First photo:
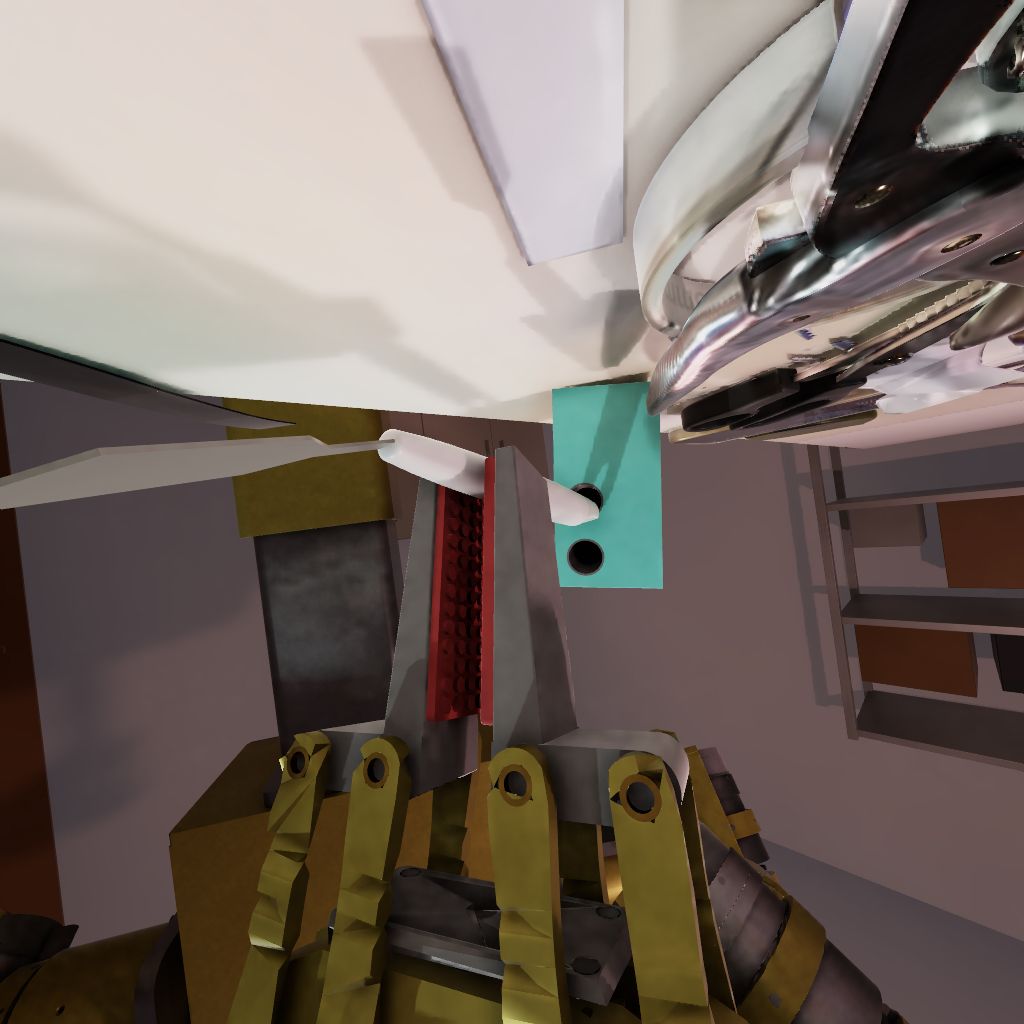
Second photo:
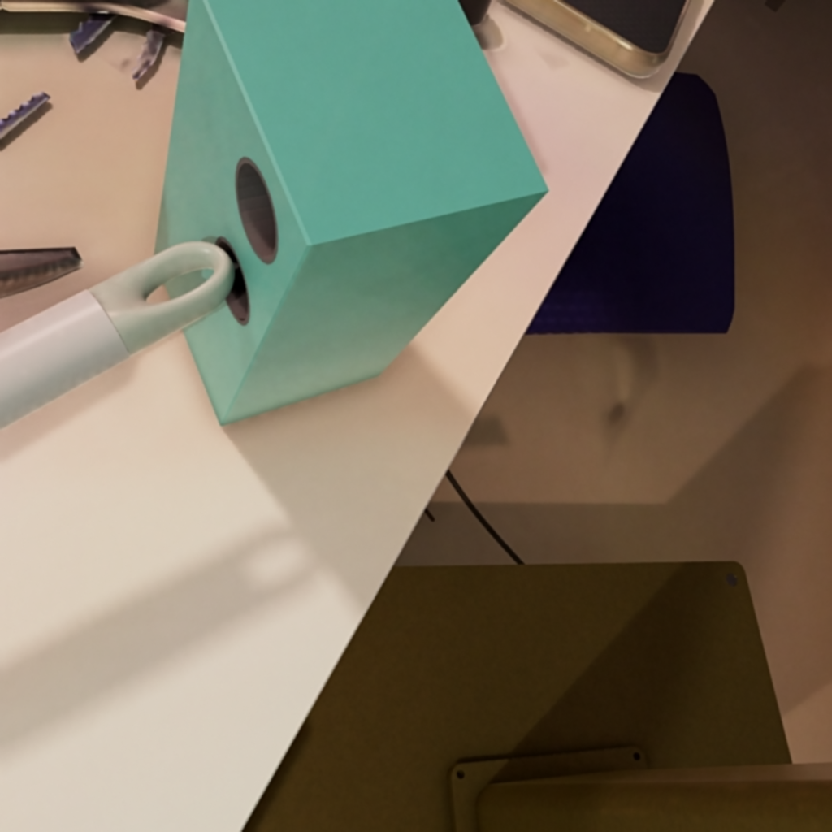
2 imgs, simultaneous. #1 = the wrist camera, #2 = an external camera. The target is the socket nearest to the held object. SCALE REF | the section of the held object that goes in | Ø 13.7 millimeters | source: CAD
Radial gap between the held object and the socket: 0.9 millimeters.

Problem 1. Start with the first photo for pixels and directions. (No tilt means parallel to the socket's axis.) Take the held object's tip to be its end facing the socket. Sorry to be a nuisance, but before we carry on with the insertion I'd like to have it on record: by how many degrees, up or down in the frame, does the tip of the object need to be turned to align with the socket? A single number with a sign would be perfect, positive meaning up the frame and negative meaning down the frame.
+6°

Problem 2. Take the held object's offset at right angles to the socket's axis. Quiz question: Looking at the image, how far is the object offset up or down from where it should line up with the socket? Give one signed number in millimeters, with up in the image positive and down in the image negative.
-6.2 mm

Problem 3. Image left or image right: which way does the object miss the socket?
Image right

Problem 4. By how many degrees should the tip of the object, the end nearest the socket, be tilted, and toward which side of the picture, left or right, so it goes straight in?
13° to the left

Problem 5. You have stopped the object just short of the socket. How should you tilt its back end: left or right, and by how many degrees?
Right, 13°

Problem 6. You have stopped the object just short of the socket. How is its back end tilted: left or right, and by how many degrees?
Left, 13°
